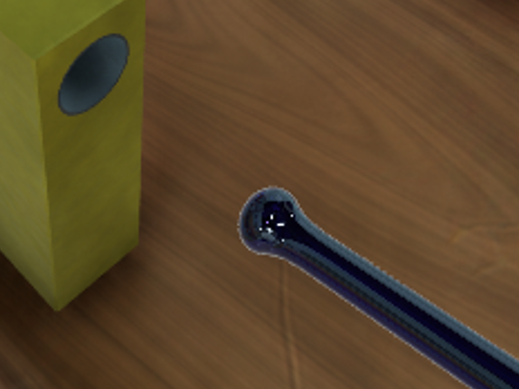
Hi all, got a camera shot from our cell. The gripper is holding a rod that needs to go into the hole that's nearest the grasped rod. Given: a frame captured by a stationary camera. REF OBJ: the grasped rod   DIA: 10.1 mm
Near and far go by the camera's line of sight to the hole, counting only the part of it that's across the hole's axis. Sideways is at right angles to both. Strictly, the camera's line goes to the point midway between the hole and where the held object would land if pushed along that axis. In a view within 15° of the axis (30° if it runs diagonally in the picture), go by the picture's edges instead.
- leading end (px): (246, 205)
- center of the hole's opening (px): (94, 75)
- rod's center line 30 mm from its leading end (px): (454, 347)
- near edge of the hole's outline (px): (76, 60)
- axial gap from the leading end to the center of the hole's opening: 28.3 mm
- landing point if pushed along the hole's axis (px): (110, 93)
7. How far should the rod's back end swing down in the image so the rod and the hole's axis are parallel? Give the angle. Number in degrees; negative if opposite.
5.3
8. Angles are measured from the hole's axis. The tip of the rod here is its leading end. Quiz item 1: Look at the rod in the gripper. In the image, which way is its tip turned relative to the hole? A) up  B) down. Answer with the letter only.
B
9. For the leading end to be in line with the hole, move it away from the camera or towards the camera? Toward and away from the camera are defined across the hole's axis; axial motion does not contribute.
towards
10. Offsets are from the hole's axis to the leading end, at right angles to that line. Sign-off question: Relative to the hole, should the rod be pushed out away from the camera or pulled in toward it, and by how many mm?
In toward the camera, 8.5 mm
